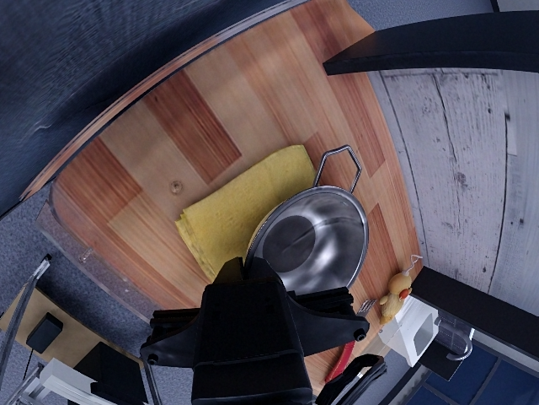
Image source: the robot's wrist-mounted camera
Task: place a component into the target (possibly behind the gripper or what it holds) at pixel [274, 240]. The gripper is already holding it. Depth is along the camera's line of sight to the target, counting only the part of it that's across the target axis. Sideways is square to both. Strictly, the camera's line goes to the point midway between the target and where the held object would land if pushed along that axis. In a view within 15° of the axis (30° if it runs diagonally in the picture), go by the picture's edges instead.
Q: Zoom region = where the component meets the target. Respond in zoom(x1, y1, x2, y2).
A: zoom(110, 95, 420, 405)
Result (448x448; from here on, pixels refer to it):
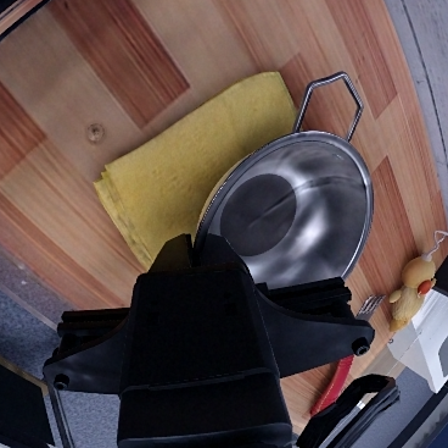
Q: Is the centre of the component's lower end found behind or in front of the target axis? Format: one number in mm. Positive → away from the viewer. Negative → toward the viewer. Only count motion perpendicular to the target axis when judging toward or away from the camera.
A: 9.5
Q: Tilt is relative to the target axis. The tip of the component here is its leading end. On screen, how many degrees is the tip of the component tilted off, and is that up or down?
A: 3°, up
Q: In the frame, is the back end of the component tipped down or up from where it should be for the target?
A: down
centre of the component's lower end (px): (259, 216)
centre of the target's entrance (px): (237, 209)
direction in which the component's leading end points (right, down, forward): [-0.46, -0.27, 0.84]
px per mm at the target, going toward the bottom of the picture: 2.0
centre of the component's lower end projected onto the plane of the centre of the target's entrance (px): (253, 212)
